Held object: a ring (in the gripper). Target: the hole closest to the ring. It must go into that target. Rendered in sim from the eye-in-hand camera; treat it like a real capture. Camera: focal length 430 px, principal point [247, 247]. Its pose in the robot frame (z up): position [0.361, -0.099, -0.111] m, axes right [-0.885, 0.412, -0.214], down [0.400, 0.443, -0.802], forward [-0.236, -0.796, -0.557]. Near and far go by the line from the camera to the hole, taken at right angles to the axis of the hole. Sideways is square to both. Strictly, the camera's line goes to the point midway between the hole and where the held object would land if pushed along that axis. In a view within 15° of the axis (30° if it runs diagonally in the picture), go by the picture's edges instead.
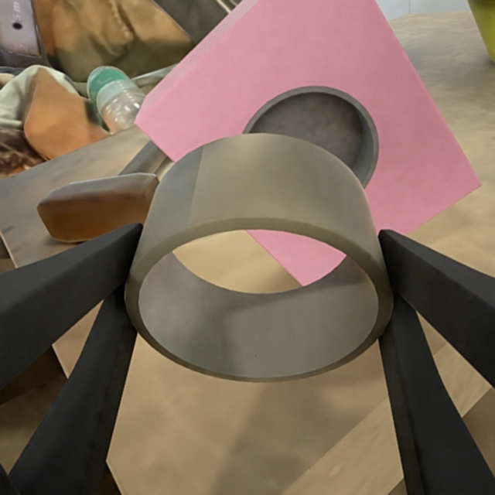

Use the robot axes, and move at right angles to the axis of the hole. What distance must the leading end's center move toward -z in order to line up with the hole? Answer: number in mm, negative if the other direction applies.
20.8
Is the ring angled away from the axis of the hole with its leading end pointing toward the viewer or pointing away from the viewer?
Toward
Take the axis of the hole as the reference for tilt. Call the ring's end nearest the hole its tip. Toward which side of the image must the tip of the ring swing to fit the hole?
Left
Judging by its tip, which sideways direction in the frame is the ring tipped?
Right
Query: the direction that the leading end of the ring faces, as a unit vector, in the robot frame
[-0.48, -0.87, 0.15]
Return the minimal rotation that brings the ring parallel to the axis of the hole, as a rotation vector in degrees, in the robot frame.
[8, -3, 8]
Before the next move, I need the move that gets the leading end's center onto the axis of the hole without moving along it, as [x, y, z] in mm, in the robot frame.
[-23.7, 8.9, -20.8]
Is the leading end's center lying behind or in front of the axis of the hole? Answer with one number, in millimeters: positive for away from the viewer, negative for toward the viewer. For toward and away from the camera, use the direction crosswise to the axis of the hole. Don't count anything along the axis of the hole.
-24.2
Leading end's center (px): [259, 229]
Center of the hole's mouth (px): [307, 160]
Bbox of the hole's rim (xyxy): [241, 91, 373, 218]
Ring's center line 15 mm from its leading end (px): [258, 272]
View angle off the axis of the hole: 25°
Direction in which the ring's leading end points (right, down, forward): [0.04, -0.69, 0.72]
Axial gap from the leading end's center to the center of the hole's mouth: 80.2 mm
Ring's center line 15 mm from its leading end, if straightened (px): [265, 263]
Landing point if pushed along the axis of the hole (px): [240, 128]
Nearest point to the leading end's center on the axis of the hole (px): [361, 270]
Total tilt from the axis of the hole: 12°
